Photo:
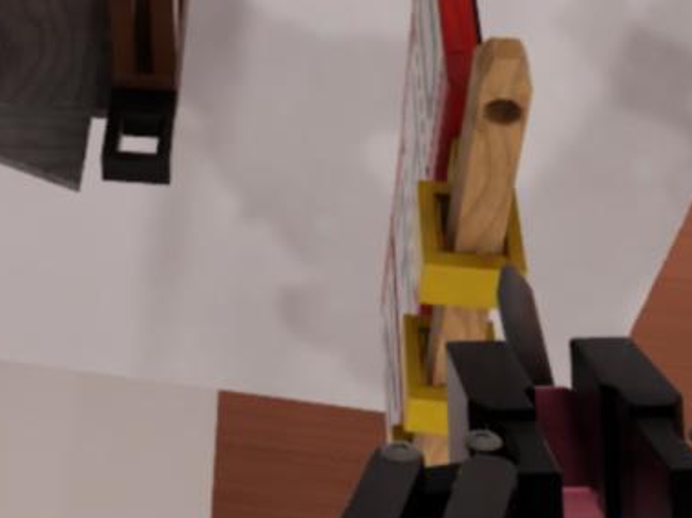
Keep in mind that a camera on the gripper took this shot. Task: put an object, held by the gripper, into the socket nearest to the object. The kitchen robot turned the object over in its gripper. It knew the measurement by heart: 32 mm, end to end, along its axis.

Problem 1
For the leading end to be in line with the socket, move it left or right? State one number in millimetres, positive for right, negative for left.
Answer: 2.5
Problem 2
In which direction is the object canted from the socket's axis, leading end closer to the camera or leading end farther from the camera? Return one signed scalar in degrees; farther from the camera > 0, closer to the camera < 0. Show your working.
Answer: If it were straight, the object would be seen about 56° from end-on
It's seen about 65° from end-on
Its rear end leans 65 - 56 = 9° farther from the camera, so its leading end points closer to the camera
So: -9
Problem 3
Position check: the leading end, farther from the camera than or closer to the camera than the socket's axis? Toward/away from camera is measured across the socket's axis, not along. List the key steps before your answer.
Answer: Leading end at (507, 266), socket at (502, 112)
Gap along the axis ≈ 35.3 mm
Pushed straight in, it lands at (482, 77)
Its miss has a component of 36.2 px closer to the camera
Scale that way ≈ 3.98 px/mm
Offset = 36.2 / 3.98 = 9.1 mm
So: Closer
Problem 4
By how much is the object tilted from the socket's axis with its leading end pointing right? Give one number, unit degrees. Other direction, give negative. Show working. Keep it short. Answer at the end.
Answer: Leading end at (507, 266)
20 mm back along its center line: (540, 411)
If it were straight, that would be at (526, 400)
The difference has a component of 12.2 px right
At about 7.61 px/mm, that's 12.2 / 7.61 = 1.6 mm
Its rear end leans asin(1.6 / 20) = 5° that way, so its leading end points left
So: -5
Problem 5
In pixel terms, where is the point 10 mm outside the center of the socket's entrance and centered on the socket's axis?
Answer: (509, 160)
